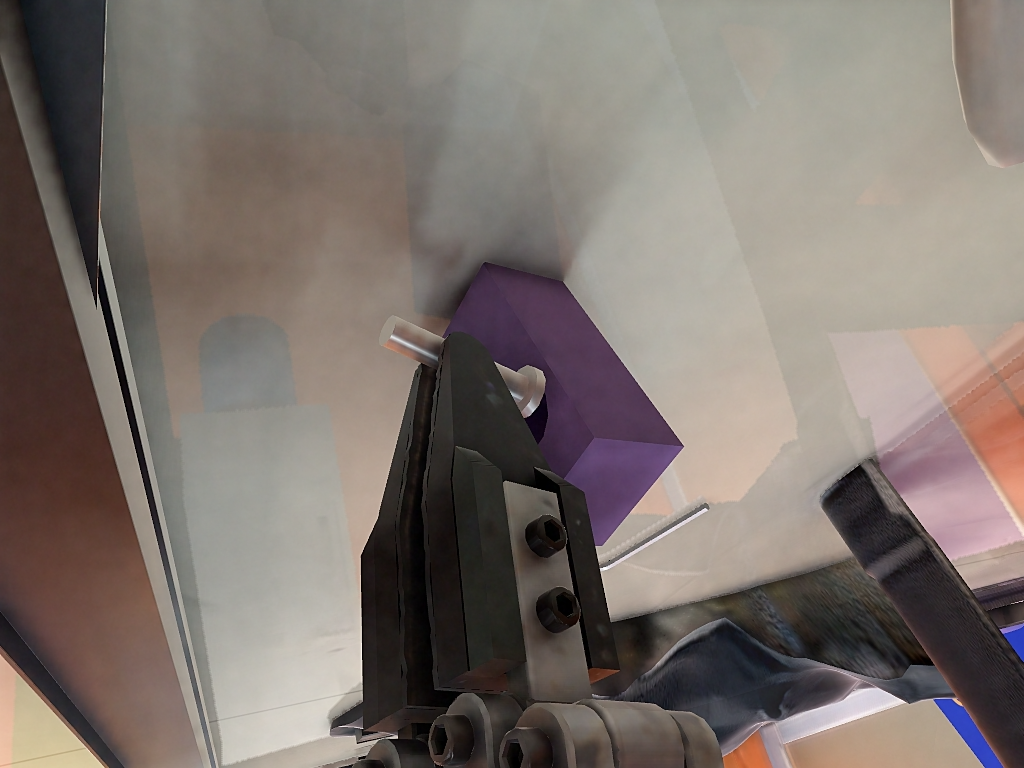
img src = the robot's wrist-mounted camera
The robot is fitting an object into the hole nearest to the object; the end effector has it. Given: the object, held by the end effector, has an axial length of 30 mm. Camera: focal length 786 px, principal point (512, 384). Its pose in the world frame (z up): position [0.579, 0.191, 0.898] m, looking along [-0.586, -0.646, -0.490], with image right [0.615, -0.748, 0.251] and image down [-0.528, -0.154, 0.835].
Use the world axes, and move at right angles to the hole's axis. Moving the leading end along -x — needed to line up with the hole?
Yes

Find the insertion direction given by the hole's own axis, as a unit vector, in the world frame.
[0.08, -1.00, 0.00]

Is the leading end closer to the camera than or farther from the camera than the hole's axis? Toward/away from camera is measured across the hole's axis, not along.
Closer

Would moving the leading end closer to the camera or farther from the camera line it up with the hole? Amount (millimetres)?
9 mm farther

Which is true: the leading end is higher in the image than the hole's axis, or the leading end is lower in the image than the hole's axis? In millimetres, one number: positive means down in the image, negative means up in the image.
-4

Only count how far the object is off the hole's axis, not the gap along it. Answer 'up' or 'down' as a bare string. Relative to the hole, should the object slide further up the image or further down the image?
down

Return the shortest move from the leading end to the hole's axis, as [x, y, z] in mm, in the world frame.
[-9.7, -0.8, -1.6]

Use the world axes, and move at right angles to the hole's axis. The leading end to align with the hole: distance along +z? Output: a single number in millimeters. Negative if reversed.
-2

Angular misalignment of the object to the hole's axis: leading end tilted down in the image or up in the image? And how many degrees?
14° down

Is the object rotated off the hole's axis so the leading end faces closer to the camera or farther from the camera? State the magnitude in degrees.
6° closer
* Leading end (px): (528, 394)
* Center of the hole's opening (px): (522, 416)
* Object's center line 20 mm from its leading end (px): (437, 353)
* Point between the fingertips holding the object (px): (450, 341)
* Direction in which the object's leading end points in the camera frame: [0.79, 0.36, 0.49]
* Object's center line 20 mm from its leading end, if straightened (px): (436, 381)
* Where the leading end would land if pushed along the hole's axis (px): (553, 397)
